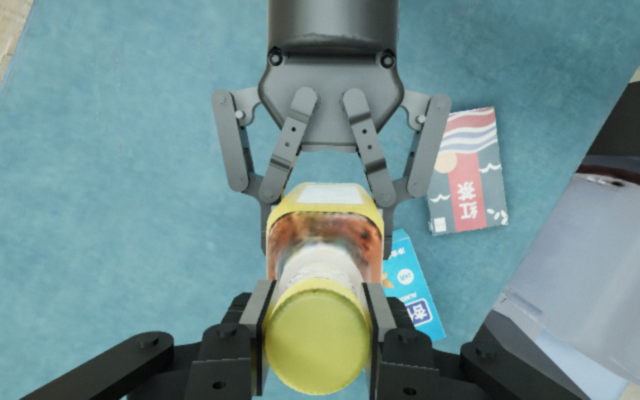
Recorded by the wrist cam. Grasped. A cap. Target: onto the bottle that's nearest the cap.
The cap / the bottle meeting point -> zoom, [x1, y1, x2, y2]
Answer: [260, 250, 410, 400]
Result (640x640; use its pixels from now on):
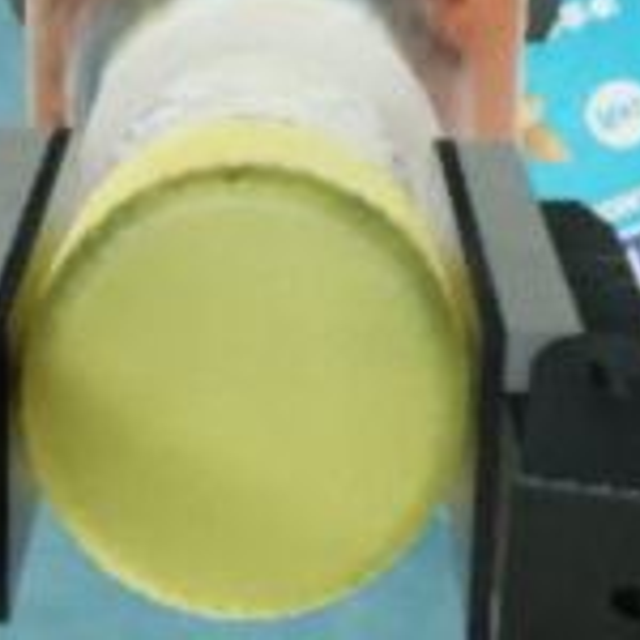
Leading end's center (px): (248, 313)
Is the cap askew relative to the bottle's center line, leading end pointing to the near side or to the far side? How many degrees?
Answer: Far side, 7.7°
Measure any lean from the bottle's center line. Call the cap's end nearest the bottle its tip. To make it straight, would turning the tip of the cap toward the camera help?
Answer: Yes
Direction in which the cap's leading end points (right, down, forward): [0.01, 0.01, 1.00]
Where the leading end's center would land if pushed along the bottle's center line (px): (250, 296)
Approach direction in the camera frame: [0.04, -0.12, 0.99]
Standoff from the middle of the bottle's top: 3.4 mm
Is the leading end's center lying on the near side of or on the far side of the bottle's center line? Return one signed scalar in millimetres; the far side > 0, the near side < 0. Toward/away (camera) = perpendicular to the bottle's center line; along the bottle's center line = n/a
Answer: 2.5
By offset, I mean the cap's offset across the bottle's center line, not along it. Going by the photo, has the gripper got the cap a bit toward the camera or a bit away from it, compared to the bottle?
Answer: A bit away from the camera, 2.5 mm.
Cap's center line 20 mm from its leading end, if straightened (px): (235, 432)
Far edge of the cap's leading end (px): (226, 510)
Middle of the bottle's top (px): (252, 265)
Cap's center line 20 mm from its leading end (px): (244, 394)
